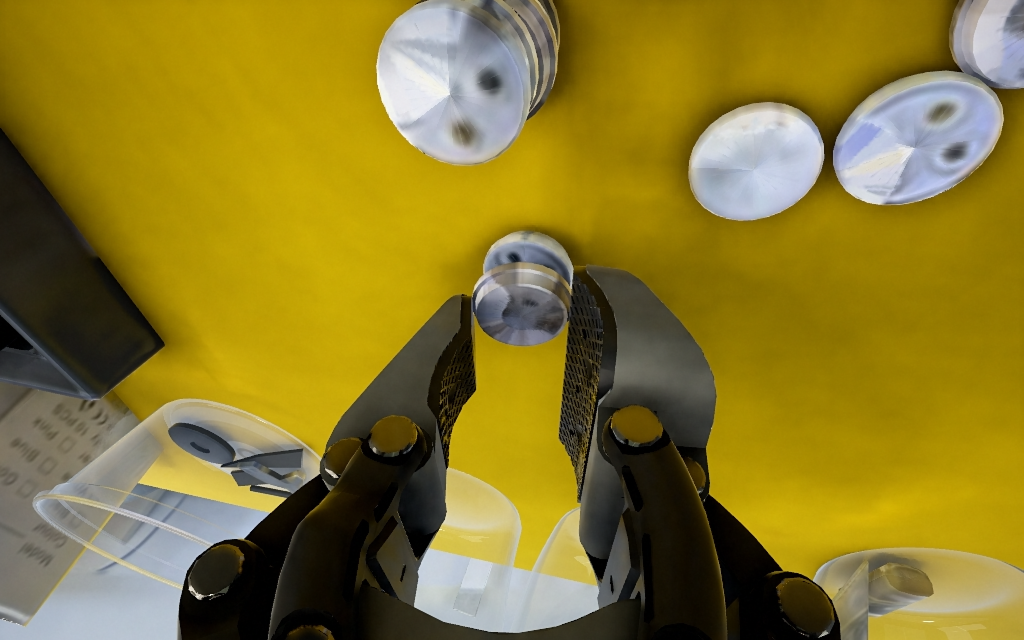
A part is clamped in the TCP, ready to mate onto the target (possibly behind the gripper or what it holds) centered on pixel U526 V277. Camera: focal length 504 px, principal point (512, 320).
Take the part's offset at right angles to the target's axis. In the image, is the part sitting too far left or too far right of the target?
Right
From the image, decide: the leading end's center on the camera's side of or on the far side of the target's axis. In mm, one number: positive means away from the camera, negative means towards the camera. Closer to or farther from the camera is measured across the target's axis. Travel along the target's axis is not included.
-4.1
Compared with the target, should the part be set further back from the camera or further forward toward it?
Further back
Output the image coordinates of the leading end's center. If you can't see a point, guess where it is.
(522, 298)
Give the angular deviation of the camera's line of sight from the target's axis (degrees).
42°
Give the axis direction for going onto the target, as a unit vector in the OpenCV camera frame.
[0.23, -0.69, 0.68]
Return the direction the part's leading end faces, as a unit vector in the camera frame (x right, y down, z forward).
[0.05, -0.74, 0.68]
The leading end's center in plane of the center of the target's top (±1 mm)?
no
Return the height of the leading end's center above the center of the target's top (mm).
12.7 mm
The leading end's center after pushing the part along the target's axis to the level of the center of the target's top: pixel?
(532, 268)
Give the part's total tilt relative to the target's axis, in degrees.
11°
